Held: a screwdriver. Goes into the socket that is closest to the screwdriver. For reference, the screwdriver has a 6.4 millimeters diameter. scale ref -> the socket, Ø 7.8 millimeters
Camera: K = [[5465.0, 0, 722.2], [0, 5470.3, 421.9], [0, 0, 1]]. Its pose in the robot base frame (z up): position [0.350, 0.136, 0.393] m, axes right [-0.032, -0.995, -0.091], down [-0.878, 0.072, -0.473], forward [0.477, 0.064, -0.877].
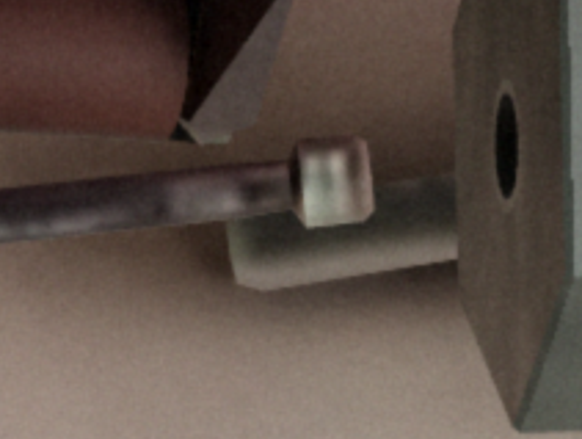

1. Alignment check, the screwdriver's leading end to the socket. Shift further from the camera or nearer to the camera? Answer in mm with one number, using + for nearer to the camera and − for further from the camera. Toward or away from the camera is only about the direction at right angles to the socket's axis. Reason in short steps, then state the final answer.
Leading end at (369,175), socket at (506,145)
Gap along the axis ≈ 10.5 mm
Pushed straight in, it lands at (511,175)
Its miss has a component of 4.6 px nearer to the camera
Scale that way ≈ 3.0 px/mm
Offset = 4.6 / 3.0 = 1.5 mm
Answer: -1.5

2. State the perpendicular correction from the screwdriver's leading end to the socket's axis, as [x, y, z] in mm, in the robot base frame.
[2.6, 0.3, -0.1]

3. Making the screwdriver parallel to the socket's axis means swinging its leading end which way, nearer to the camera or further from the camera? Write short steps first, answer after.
If it were straight, the screwdriver would be seen about 79° from end-on
It's seen about 88° from end-on
Its rear end leans 88 - 79 = 9° further from the camera, so its leading end points nearer to the camera
Answer: Further

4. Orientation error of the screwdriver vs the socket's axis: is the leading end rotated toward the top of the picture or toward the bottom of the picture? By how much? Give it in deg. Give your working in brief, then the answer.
Leading end at (369,175)
20 mm back along its center line: (93,206)
If it were straight, that would be at (94,177)
The difference has a component of 29.3 px toward the bottom of the picture
At about 13.97 px/mm, that's 29.3 / 13.97 = 2.1 mm
Its rear end leans asin(2.1 / 20) = 6° that way, so its leading end points toward the top of the picture
Answer: Up, 6°

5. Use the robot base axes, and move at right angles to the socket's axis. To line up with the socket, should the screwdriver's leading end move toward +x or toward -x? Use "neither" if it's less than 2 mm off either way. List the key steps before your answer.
Move toward the bottom of the picture ≈ -2.1 mm, along [-0.85, 0.07, -0.51]
Move further from the camera ≈ 1.5 mm, along [0.51, 0.31, -0.80]
x: -2.1 × -0.85 + 1.5 × 0.51 = 2.6 mm
Answer: +x

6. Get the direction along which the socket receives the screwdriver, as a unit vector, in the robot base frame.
[0.10, -0.95, -0.30]

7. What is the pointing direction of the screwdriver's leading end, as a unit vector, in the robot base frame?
[0.11, -0.99, -0.12]

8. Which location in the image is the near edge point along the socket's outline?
(518,145)

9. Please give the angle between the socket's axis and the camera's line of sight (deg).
77°

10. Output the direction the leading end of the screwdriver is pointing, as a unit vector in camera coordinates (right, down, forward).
[0.99, -0.11, 0.09]
